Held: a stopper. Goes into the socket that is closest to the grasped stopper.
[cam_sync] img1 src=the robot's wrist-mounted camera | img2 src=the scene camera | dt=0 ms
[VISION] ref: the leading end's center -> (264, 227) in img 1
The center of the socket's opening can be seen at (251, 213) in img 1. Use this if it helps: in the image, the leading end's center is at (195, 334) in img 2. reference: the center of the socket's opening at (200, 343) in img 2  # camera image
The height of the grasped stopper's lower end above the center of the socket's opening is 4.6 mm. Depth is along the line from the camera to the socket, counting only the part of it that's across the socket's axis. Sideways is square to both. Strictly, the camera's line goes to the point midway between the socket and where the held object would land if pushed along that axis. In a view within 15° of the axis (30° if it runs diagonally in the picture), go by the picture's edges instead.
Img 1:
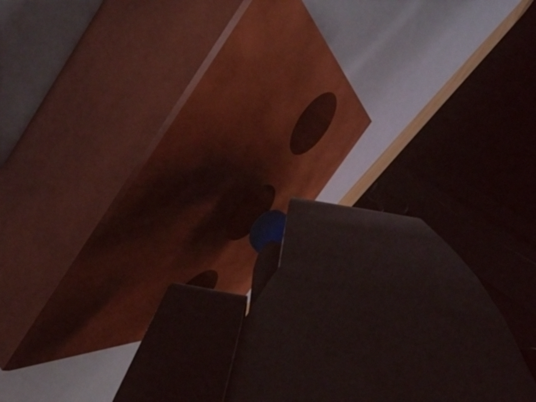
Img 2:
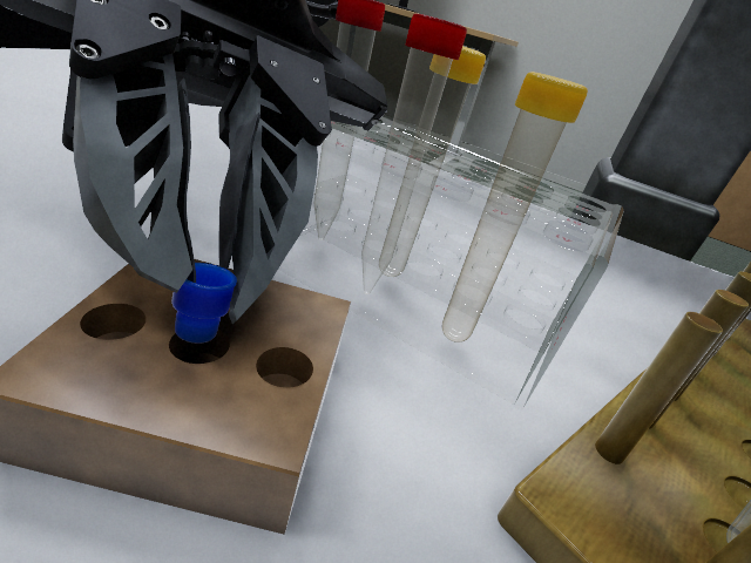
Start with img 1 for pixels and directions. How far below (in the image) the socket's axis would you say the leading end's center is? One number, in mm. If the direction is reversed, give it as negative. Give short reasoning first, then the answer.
Leading end at (264, 227), socket at (251, 213)
Gap along the axis ≈ 4.6 mm
Pushed straight in, it lands at (251, 216)
Its miss has a component of 2.6 px down in the image
Scale that way ≈ 3.97 px/mm
Offset = 2.6 / 3.97 = 0.7 mm
=> +0.7
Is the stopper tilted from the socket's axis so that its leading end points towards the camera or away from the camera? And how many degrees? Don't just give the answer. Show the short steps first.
If it were straight, the stopper would be seen about 68° from end-on
It's seen about 57° from end-on
Its tail end leans 68 - 57 = 11° towards the camera, so its leading end points away from the camera
=> Away, 11°
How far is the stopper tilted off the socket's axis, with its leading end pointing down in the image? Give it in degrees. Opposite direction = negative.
+1
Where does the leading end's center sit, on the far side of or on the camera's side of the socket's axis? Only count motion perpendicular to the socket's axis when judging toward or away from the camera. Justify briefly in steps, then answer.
Img 1: leading end at (264, 227), socket at (251, 213)
Img 2: leading end at (195, 334), socket at (200, 343)
Let g be the gap along the axis, d the offset away from img 1's camera, and s the offset downward in img 1
s ≈ 0.7 mm
In img 1 it looks 4.9 mm out along the axis: 0.91 g + 0.42 d = 4.9
In img 2 it looks 2.8 mm out along the axis: 0.74 g - 0.55 d + 0.37 s = 2.8
Solving: g = 4.6 mm, d = 1.6 mm
=> Far side
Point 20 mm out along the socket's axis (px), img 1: (311, 263)
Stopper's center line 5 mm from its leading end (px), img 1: (278, 238)
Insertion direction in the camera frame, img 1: [-0.71, -0.57, 0.41]
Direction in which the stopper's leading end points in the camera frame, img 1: [-0.65, -0.49, 0.58]
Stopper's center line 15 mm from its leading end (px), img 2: (204, 289)
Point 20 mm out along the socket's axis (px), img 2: (202, 290)
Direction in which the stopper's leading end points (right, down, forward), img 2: [-0.30, 0.89, 0.34]
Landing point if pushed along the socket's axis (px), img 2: (194, 345)
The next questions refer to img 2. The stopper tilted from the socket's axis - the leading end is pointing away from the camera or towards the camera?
Towards
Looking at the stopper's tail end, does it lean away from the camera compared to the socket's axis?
Yes
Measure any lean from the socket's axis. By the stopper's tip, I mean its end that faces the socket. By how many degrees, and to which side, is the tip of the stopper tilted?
7° to the left
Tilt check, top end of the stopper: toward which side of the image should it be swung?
Left
